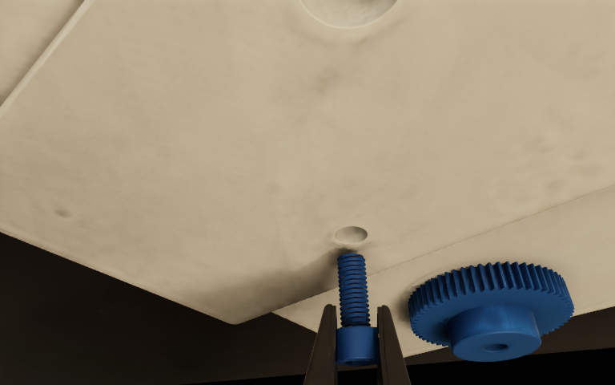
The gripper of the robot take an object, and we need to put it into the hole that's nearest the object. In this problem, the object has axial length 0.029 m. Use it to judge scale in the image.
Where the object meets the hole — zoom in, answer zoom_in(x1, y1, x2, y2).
zoom_in(230, 175, 440, 385)
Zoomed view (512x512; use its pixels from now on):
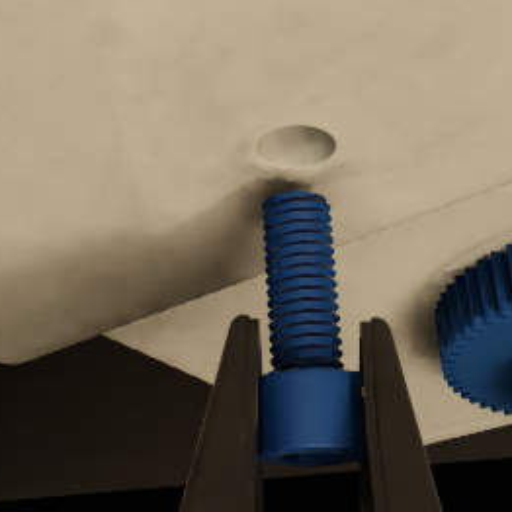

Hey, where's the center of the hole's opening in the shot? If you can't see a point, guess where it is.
(296, 148)

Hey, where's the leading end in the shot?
(296, 203)

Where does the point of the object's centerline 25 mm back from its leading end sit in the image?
(311, 423)

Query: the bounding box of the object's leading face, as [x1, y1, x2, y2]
[261, 191, 330, 215]

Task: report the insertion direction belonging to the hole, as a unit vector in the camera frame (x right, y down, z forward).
[0.01, -0.79, 0.62]

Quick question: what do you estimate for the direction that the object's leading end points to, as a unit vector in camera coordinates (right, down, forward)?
[-0.02, -0.88, 0.48]

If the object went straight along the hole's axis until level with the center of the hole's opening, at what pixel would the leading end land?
(294, 180)

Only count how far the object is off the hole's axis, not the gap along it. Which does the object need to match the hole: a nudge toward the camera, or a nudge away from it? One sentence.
It needs a nudge toward the camera.

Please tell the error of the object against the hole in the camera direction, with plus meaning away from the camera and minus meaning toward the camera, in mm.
+7 mm

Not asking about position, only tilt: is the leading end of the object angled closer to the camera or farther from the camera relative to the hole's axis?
Closer

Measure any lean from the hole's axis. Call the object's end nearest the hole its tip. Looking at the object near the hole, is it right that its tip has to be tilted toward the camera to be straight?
No

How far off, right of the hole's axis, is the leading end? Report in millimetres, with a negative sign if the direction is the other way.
0

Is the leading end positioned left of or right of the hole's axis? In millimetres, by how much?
0 mm
